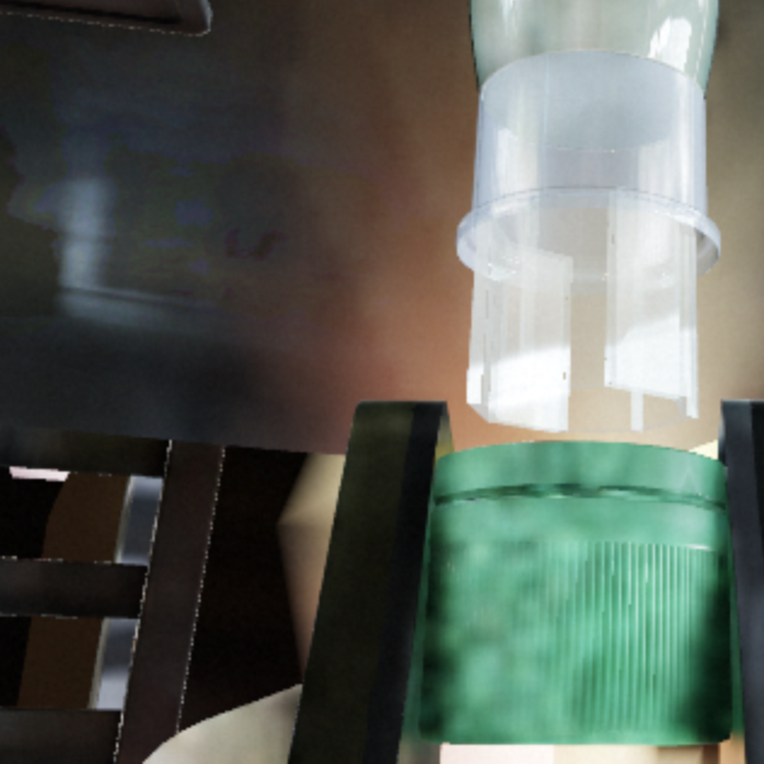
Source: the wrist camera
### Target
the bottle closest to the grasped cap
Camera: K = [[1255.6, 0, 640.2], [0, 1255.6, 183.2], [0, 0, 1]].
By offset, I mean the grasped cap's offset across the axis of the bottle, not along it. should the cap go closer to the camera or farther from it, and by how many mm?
farther from the camera, 3 mm

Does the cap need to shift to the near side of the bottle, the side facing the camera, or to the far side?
far

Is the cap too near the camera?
Yes
